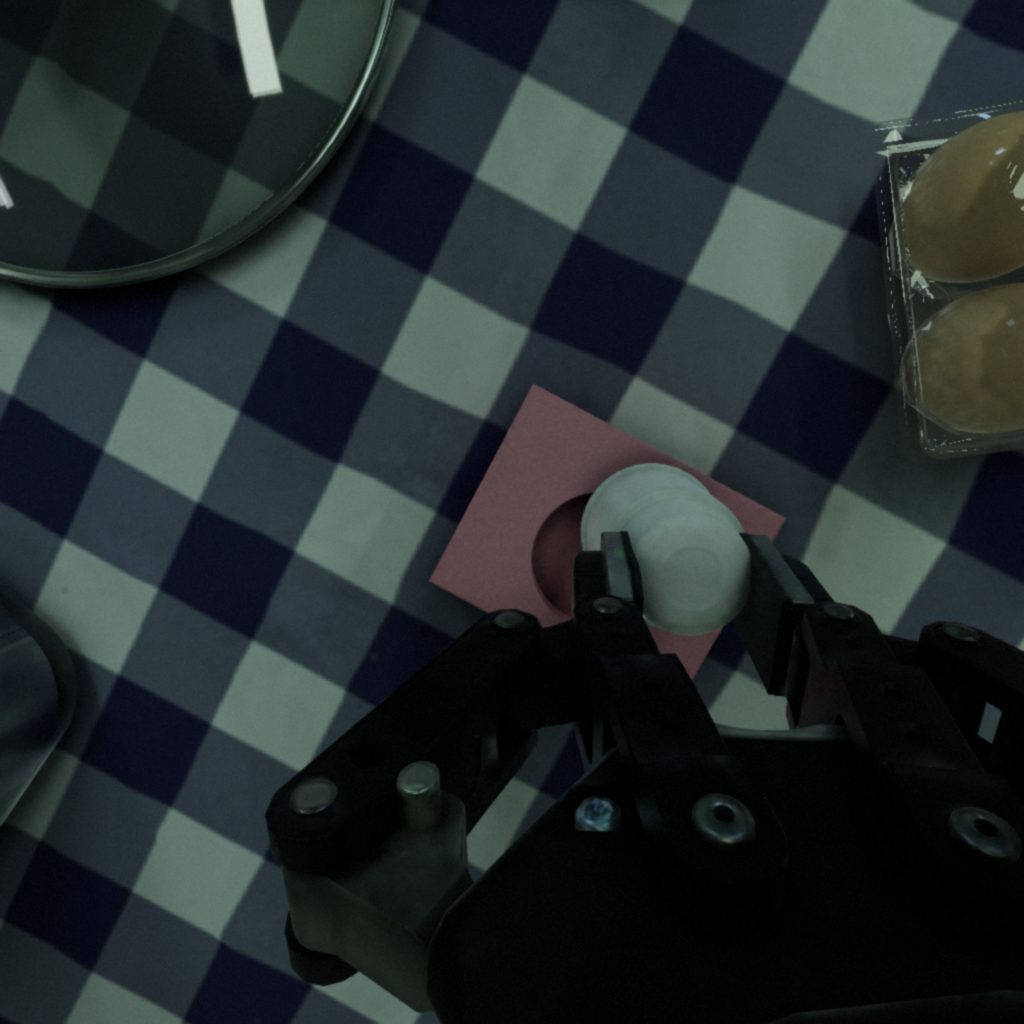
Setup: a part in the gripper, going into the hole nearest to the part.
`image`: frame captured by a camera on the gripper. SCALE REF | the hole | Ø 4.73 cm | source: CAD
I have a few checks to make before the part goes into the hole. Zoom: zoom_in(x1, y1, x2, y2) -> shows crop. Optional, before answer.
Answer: zoom_in(460, 330, 830, 700)
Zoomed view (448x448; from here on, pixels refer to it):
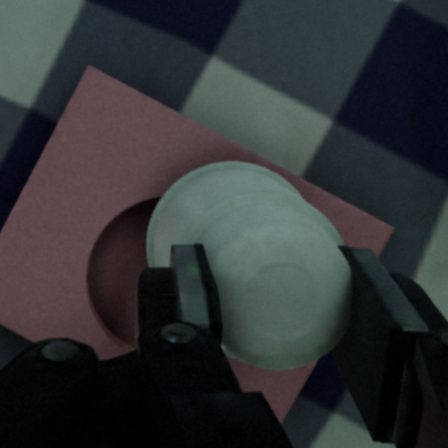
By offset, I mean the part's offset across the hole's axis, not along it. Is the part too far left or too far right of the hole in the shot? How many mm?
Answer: Right, 15.5 mm
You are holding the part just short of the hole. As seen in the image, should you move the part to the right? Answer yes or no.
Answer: No
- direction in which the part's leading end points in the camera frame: [0.07, -0.12, 0.99]
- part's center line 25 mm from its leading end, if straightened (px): [244, 255]
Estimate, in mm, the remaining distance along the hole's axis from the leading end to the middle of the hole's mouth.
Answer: Unclear when looking along the axis: about 0 to 22 mm. A look from the side would help.
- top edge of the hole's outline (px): [171, 196]
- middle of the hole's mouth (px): [170, 280]
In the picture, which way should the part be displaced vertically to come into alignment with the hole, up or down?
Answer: Down
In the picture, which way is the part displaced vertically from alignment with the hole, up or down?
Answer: Up
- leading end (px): [229, 244]
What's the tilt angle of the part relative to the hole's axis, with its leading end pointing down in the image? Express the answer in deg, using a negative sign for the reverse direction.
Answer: -2
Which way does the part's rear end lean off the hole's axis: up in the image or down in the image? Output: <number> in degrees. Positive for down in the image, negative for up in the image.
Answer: 2
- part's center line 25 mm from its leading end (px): [243, 259]
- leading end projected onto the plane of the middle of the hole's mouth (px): [227, 243]
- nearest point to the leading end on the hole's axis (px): [171, 282]
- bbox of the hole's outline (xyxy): [86, 196, 256, 364]
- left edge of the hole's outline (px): [85, 280]
